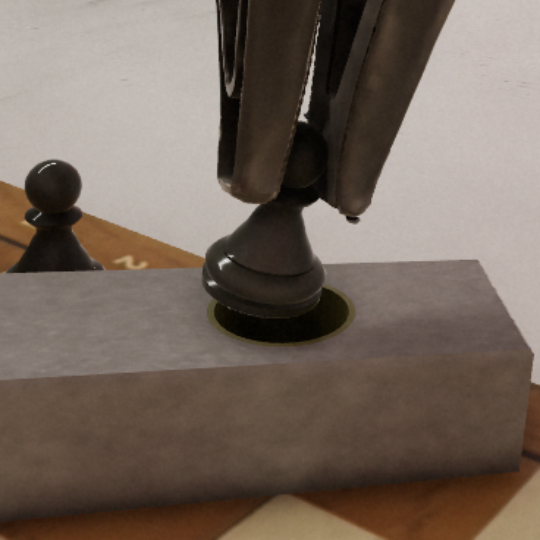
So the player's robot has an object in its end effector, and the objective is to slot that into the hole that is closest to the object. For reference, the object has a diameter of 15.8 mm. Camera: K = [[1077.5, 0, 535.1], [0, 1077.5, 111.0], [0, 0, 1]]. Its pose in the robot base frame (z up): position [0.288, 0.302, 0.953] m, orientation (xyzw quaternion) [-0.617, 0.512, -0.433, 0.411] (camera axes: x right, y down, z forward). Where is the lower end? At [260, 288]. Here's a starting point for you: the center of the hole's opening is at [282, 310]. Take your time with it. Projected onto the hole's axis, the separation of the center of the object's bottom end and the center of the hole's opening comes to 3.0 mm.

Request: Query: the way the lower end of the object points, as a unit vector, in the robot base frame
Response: [-0.03, 0.18, -0.98]
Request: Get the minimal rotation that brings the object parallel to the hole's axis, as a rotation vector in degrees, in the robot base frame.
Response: [-10, -2, 0]
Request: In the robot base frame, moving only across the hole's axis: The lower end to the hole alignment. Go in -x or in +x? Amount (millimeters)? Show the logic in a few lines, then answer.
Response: Move right ≈ 3.0 mm, along [0.30, -0.95, 0.00]
Move away from the camera ≈ -0.4 mm, along [0.95, 0.30, 0.00]
x: 3.0 × 0.3 + -0.4 × 0.95 = 0.5 mm
Answer: 0.5 mm +x
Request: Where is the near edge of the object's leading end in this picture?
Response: [258, 318]
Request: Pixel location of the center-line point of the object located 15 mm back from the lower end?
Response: [286, 187]
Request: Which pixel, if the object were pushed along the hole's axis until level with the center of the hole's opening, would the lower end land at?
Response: [259, 308]
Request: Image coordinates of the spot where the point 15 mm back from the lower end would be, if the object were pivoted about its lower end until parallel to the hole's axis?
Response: [265, 183]
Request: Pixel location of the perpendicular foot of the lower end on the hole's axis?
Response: [283, 290]
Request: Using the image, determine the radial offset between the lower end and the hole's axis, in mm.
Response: 3.0
